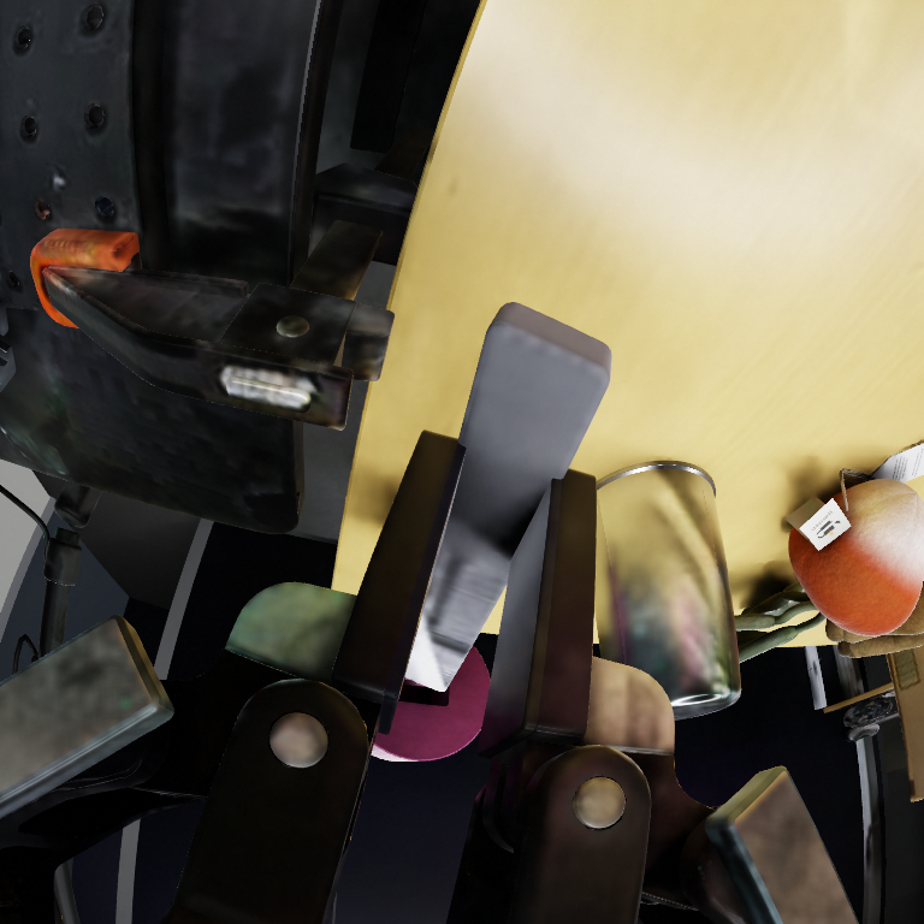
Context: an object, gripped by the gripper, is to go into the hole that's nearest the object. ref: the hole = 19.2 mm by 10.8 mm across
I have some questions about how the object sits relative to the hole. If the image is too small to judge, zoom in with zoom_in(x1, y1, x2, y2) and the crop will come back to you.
zoom_in(360, 570, 530, 740)
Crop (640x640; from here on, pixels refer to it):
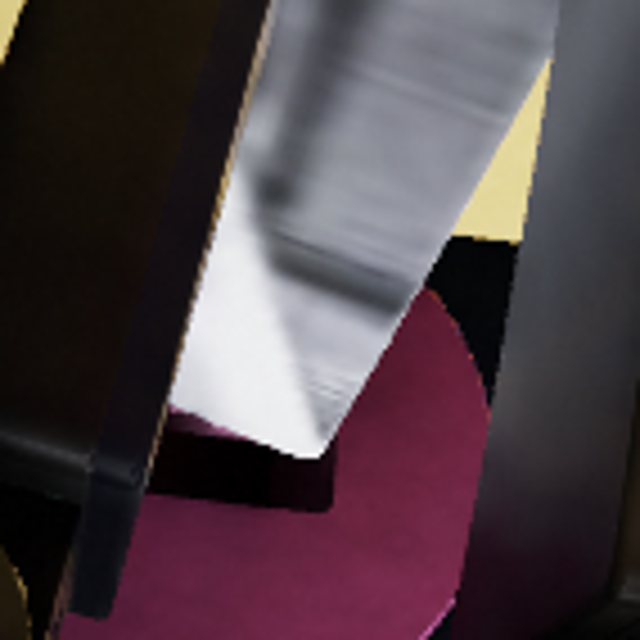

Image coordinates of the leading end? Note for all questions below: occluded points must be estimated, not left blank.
(246,395)

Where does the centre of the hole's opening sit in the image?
(229,443)

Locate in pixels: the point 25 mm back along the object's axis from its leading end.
(287,298)

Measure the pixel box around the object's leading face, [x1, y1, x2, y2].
[146, 324, 343, 466]

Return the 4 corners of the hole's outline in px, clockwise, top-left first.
(125,368), (340,397), (332,515), (112,488)

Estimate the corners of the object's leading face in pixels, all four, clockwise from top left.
(178,324), (343,388), (315,466), (146,401)

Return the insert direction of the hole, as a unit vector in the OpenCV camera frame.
[-0.28, 0.58, 0.76]

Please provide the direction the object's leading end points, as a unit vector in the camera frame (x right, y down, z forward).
[-0.19, 0.68, 0.71]

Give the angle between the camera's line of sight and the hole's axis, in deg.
15°

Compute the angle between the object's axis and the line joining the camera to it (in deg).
19°

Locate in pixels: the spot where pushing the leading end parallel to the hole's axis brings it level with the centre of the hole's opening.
(243,397)

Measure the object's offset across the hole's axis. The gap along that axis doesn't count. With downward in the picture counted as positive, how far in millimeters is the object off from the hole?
-4.2 mm

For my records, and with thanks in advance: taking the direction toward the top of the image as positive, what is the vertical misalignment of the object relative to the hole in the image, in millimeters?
+4.2 mm

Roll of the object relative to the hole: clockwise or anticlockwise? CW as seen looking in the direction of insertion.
Clockwise

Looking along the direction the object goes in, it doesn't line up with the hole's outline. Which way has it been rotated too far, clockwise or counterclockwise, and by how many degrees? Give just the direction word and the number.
clockwise 16

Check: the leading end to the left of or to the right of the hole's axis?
Right

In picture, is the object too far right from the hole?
Yes

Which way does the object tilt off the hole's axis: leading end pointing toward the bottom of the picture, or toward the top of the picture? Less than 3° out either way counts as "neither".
Down

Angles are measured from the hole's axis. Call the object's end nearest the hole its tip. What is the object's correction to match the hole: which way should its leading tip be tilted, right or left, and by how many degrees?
Left, 5 degrees

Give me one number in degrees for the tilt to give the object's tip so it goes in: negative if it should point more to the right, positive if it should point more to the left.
+5°
